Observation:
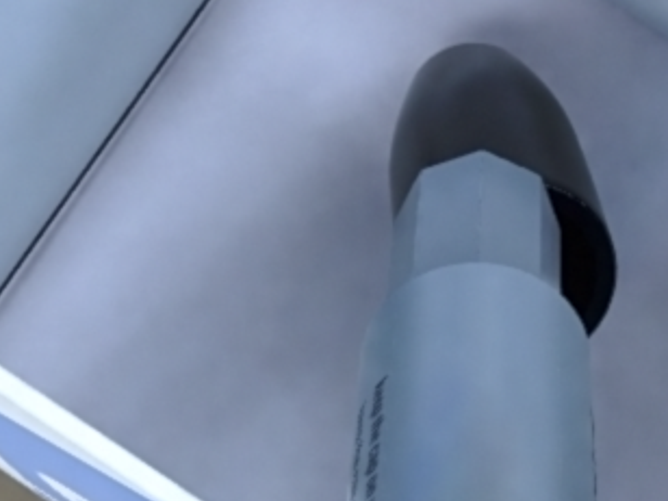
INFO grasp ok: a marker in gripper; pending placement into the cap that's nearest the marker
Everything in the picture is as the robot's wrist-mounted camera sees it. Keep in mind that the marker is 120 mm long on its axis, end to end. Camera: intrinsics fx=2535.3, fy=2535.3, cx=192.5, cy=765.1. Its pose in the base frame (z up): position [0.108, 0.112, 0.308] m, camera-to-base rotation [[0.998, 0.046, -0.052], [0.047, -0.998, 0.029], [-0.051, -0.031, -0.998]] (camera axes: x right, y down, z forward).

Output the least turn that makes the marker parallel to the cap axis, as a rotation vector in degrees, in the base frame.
[-4, 4, 3]

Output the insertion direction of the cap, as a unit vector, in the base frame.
[-0.06, 0.61, -0.79]

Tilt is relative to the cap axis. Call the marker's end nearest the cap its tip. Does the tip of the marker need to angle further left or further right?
Further left

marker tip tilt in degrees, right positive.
6.2

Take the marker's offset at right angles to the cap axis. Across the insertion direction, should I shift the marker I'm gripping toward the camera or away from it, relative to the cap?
I should shift it away from the camera.

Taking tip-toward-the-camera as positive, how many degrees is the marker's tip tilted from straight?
2.2 degrees

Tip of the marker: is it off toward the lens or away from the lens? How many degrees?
Toward the lens, 2.2°

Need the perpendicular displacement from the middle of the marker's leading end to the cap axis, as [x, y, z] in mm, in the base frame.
[4.2, -6.0, -5.0]
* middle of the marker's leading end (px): [476, 226]
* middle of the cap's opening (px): [509, 281]
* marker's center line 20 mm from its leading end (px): [473, 327]
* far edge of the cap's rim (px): [524, 357]
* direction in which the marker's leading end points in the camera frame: [0.10, -0.64, 0.76]
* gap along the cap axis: 3.9 mm
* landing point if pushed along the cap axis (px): [473, 210]
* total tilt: 6.6°
